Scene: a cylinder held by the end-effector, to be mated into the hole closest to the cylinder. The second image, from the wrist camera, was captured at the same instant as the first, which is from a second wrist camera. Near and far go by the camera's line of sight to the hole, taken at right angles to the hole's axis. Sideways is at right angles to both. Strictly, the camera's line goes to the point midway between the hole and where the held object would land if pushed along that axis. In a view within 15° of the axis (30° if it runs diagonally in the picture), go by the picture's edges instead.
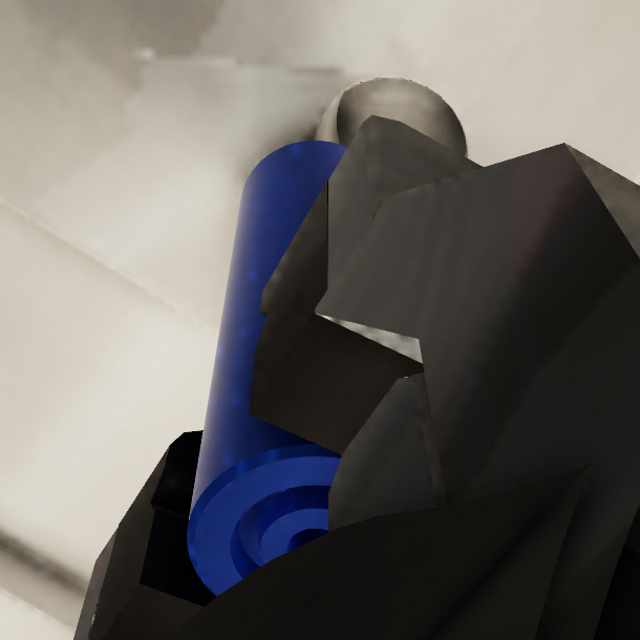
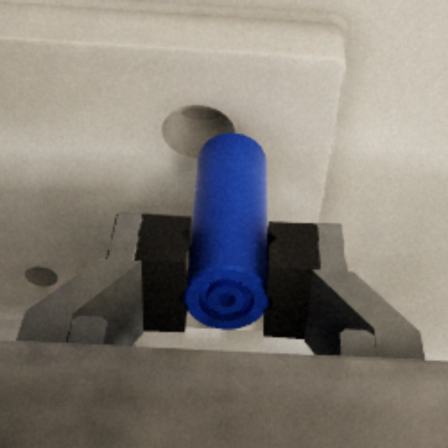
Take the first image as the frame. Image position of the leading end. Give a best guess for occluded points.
(314, 208)

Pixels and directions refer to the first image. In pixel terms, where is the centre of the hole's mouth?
(389, 155)

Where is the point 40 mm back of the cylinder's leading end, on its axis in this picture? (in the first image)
(314, 451)

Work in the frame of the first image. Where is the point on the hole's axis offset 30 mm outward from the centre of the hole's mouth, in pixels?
(342, 254)

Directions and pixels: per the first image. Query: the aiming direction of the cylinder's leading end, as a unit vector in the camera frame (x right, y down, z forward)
[-0.02, -0.50, 0.86]

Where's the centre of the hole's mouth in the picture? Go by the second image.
(198, 133)

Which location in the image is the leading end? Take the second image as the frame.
(232, 161)

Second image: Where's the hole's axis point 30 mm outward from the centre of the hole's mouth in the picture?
(190, 231)

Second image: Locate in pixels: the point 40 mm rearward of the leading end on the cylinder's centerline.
(227, 269)

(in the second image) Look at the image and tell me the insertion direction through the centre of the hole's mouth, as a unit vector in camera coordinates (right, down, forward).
[0.00, -0.78, 0.63]

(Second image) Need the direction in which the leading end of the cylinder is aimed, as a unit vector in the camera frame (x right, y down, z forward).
[-0.01, -0.62, 0.79]

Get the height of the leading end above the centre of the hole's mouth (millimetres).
5 mm

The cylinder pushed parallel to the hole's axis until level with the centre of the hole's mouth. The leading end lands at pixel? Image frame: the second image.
(232, 147)

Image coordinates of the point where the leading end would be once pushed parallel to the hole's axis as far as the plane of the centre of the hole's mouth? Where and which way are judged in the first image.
(323, 194)

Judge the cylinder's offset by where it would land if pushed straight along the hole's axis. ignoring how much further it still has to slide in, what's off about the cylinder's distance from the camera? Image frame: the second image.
it's too far

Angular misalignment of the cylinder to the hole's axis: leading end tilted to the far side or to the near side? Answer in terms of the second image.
Far side

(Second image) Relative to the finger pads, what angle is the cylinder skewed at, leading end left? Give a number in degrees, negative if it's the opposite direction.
1
